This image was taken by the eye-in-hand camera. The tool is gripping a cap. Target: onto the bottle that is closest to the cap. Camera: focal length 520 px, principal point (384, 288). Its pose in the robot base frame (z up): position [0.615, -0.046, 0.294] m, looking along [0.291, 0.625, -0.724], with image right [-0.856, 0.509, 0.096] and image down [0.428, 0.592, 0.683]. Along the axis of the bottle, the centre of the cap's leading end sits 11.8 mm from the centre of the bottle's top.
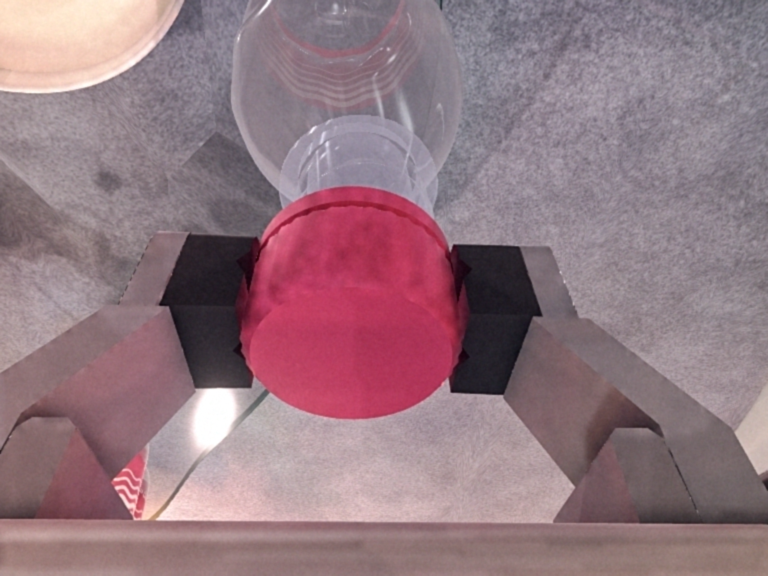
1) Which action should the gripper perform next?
Swing the cap's rear end 4° to the right, pivoting on its leading end. Shift the cap 2.2 mm to the right and 4.4 mm away from the viewer. Then guide it straight on.
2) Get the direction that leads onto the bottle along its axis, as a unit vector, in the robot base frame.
[0.00, 0.00, -1.00]
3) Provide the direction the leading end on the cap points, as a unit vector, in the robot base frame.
[-0.05, 0.06, -1.00]
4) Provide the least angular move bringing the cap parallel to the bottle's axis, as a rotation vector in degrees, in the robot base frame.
[-3, -3, 0]
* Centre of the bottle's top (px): (365, 244)
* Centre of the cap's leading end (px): (355, 269)
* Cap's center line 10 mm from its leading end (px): (353, 313)
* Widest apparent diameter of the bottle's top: 138 px
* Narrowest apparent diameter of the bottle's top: 109 px
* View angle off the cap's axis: 40°
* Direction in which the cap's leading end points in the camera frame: [-0.02, -0.67, 0.74]
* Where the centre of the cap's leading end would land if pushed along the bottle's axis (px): (351, 226)
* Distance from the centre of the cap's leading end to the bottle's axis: 4.9 mm
